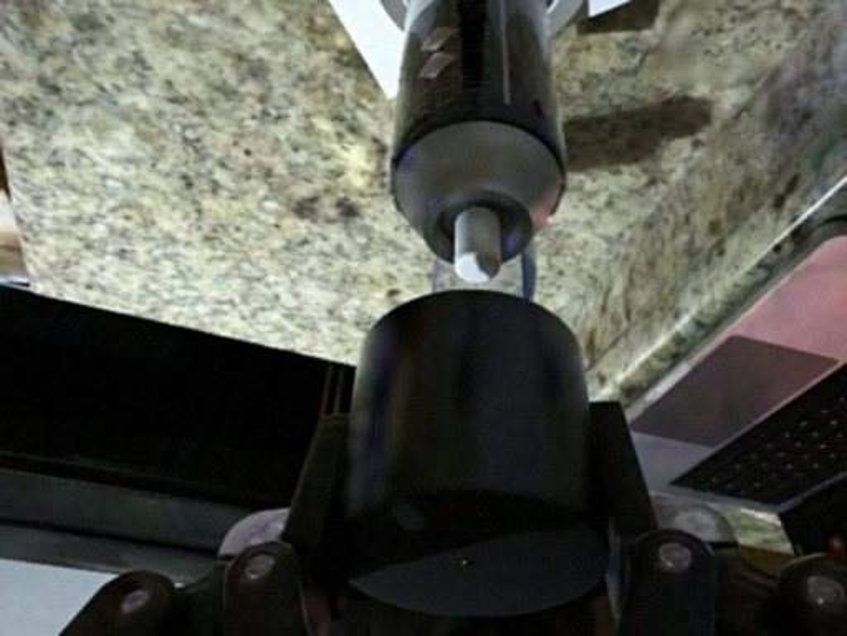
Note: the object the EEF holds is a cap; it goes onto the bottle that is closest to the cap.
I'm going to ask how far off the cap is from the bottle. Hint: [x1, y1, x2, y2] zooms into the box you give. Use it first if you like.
[310, 140, 770, 600]
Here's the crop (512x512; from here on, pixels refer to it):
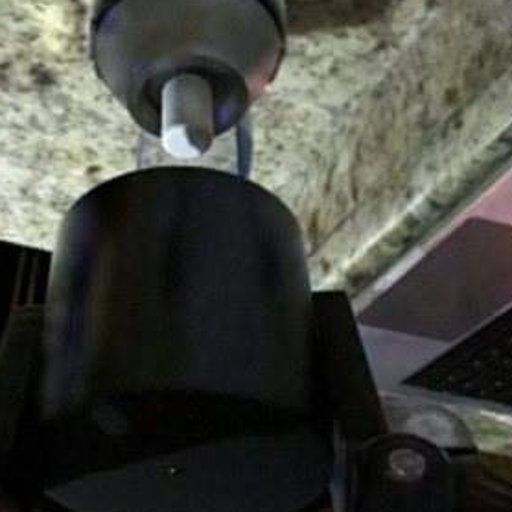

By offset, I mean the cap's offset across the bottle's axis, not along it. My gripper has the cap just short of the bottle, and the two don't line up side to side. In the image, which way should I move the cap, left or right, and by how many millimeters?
Right, 1.9 mm

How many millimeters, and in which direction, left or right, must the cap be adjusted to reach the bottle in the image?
1.9 mm, right

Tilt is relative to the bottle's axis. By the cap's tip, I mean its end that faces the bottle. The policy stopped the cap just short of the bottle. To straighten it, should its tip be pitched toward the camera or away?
Its tip should be pitched toward the camera.

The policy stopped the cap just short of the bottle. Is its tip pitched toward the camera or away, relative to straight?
Its tip is pitched away from the camera.

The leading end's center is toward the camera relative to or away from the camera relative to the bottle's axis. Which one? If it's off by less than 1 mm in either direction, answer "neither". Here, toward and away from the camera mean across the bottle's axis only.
neither

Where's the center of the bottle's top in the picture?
(186, 144)

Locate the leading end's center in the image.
(178, 255)

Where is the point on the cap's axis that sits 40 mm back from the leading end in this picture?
(178, 436)

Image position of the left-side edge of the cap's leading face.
(54, 255)

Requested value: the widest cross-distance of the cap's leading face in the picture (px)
250 px

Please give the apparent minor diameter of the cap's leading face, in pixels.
162 px

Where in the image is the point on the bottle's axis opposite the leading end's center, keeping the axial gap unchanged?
(187, 256)

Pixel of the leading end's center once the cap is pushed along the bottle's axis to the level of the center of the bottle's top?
(178, 143)
